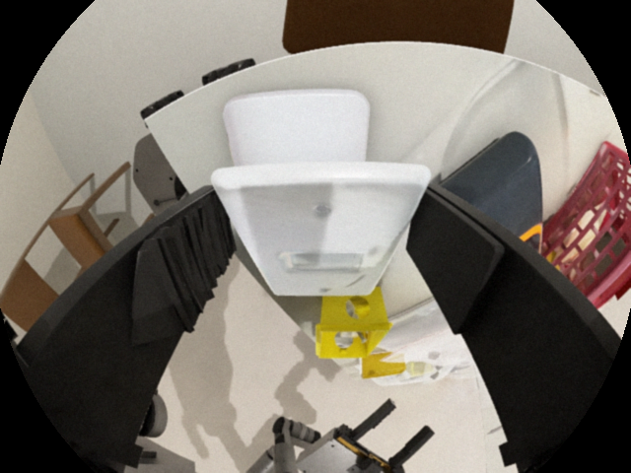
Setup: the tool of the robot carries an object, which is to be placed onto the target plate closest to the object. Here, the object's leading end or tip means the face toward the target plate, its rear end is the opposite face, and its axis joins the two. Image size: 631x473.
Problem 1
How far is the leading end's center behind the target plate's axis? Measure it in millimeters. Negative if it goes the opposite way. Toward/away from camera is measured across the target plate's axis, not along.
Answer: +10.4

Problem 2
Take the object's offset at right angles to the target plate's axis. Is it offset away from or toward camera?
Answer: Away

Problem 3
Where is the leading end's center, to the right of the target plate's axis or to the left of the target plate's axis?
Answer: right

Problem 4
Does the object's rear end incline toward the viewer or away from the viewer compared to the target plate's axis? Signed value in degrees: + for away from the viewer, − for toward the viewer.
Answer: +11

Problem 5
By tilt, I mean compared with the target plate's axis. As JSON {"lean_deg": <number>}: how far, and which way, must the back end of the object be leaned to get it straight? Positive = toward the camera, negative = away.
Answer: {"lean_deg": 11}

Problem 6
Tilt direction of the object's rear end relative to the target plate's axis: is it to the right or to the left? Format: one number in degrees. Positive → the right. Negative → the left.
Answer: +1

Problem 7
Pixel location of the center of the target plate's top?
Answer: (299, 199)

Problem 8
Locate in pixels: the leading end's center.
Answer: (322, 252)

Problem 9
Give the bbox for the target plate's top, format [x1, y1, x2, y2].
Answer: [219, 94, 371, 263]

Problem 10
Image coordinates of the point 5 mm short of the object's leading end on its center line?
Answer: (322, 261)

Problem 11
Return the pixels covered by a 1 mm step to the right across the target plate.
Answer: 1.8

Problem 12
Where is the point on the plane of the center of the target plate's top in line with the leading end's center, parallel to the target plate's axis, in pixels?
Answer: (322, 215)

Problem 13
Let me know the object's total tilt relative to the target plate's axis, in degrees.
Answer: 11
